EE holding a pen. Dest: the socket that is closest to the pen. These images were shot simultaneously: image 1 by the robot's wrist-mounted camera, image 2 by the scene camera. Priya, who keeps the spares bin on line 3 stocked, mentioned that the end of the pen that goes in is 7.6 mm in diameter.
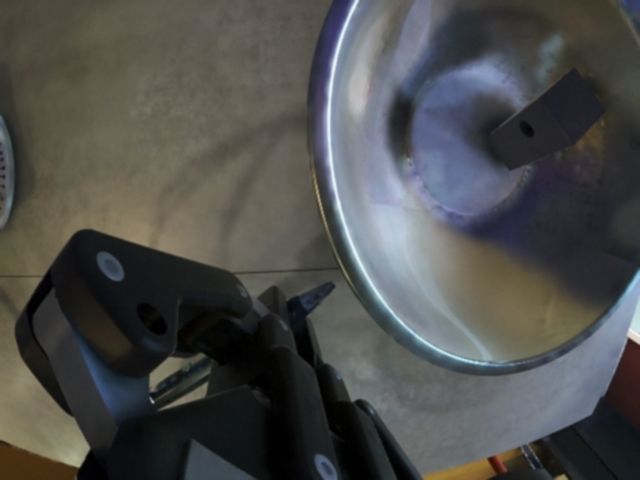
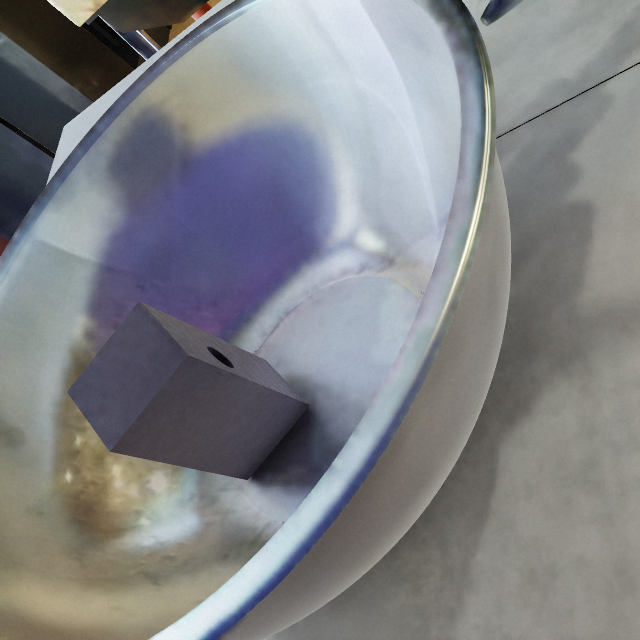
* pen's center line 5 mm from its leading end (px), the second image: (497, 7)
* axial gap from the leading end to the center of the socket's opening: 112.5 mm
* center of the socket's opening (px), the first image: (526, 129)
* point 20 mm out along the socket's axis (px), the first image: (499, 152)
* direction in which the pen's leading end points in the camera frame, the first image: [0.79, -0.59, -0.19]
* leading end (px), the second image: (484, 21)
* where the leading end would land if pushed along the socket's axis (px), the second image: (214, 355)
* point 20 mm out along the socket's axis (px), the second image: (266, 301)
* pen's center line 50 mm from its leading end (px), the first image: (245, 343)
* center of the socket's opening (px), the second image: (220, 357)
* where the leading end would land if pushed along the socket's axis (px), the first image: (529, 125)
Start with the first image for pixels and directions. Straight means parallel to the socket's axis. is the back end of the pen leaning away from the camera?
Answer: yes
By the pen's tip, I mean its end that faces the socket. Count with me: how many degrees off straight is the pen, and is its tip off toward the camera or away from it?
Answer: 5 degrees, toward the camera.
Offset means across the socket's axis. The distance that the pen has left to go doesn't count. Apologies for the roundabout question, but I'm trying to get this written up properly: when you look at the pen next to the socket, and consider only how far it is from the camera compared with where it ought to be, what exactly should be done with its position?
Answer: Move it farther from the camera
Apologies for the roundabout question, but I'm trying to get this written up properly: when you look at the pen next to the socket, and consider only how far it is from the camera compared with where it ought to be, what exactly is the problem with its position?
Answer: It's too close to the camera
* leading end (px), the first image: (334, 283)
